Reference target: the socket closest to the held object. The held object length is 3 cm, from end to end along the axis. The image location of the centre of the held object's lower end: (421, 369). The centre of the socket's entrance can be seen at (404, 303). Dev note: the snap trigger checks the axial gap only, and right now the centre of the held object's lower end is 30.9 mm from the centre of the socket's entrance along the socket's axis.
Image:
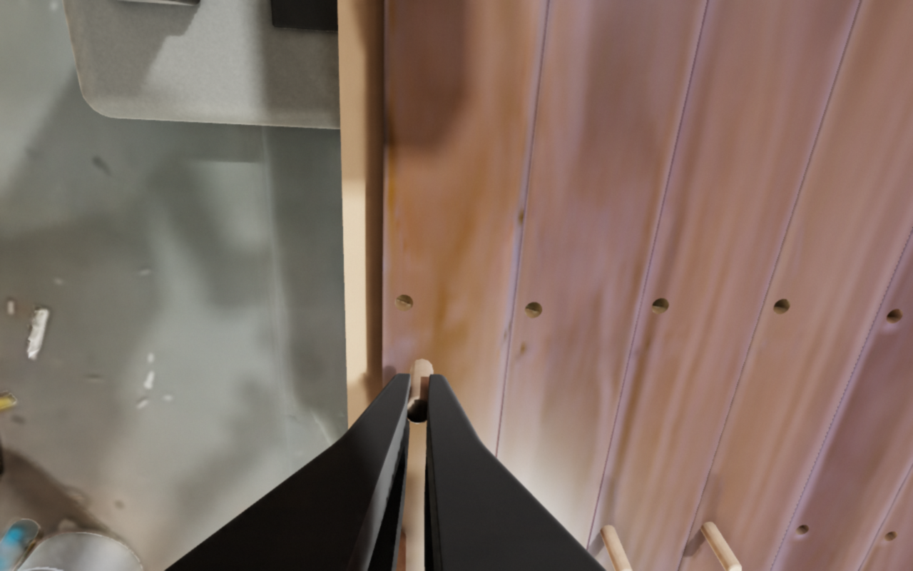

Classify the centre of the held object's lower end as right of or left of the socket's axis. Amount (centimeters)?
Right, 0.5 cm

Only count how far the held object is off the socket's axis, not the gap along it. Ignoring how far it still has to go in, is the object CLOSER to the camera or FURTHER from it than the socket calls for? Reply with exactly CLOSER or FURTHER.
FURTHER

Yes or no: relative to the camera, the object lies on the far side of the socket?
Yes

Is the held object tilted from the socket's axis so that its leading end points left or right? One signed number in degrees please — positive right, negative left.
+3

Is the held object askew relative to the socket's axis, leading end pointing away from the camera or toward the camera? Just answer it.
Away

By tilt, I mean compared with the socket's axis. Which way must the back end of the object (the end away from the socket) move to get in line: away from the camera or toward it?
Away from the camera
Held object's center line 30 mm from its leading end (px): (417, 411)
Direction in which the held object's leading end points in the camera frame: [-0.04, -0.11, 0.99]
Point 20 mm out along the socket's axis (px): (402, 335)
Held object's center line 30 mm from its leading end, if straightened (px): (424, 452)
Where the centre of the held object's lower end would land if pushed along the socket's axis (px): (420, 313)
